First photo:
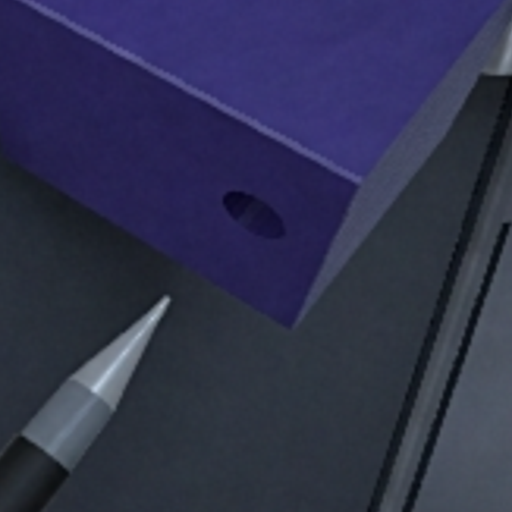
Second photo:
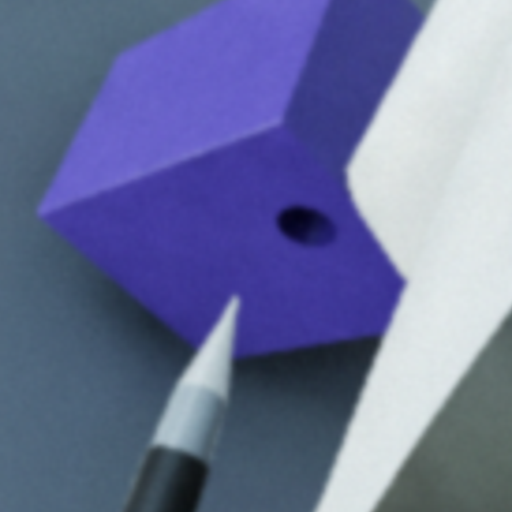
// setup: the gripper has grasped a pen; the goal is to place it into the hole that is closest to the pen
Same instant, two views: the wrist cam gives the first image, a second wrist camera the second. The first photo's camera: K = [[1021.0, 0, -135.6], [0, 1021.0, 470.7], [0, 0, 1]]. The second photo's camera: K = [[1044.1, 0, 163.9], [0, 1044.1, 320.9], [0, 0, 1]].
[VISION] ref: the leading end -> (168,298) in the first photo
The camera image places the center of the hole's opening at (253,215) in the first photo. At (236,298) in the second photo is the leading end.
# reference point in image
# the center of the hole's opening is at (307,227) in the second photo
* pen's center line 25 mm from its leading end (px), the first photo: (38,461)
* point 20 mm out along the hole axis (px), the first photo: (156,338)
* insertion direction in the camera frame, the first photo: [0.62, -0.78, 0.03]
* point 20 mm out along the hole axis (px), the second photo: (265,343)
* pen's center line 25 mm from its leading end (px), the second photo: (174,468)
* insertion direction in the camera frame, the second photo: [0.34, -0.81, 0.47]
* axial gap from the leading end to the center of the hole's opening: 0.0172 m
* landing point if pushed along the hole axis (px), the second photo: (274,199)
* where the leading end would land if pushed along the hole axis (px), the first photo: (255,186)
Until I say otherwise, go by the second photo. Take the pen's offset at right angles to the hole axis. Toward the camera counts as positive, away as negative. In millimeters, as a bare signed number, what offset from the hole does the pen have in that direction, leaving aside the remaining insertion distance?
3.6
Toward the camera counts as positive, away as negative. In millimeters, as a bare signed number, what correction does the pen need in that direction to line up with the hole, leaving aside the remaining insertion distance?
-3.6
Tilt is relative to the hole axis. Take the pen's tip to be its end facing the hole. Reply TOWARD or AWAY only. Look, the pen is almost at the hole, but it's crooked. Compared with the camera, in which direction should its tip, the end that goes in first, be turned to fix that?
AWAY
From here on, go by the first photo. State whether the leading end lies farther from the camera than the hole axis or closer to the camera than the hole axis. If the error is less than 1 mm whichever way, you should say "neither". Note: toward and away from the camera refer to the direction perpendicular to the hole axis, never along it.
closer
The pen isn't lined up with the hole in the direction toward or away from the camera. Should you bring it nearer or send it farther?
Farther
